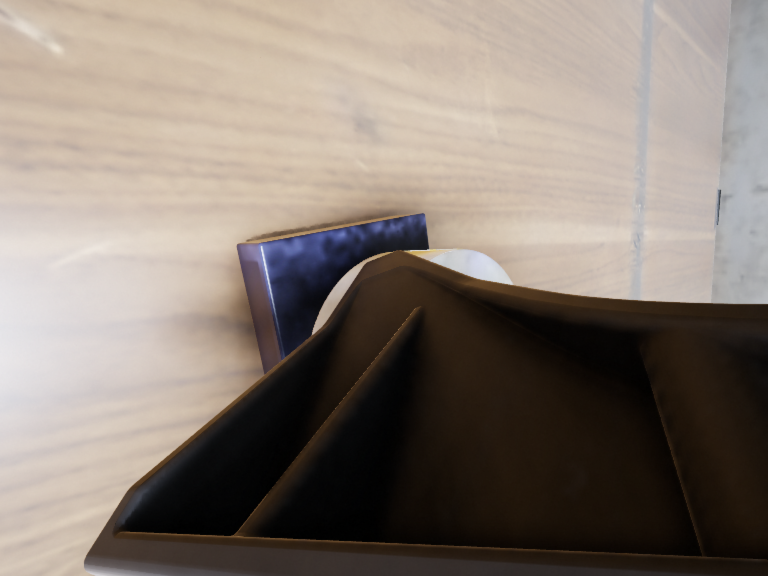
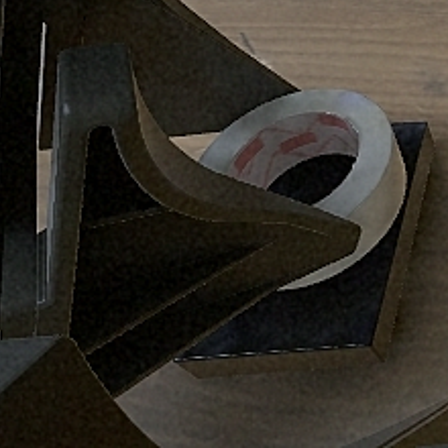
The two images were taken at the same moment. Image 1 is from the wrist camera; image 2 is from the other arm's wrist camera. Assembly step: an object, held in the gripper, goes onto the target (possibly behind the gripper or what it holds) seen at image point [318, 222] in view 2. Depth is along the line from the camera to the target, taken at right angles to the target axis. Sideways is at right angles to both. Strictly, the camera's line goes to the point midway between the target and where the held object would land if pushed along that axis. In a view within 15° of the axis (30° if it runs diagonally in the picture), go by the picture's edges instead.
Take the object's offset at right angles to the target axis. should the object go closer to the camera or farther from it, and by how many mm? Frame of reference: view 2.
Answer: closer to the camera, 1.9 mm
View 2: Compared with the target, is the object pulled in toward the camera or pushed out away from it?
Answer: Pushed out
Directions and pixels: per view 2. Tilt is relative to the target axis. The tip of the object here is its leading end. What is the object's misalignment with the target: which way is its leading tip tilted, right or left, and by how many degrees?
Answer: Left, 3 degrees
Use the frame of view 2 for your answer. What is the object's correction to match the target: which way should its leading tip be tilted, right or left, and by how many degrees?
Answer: Right, 3 degrees
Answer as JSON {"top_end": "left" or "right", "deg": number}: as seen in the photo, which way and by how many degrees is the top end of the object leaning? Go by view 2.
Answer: {"top_end": "right", "deg": 3}
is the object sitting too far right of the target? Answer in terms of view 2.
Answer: yes
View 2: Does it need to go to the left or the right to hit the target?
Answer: left
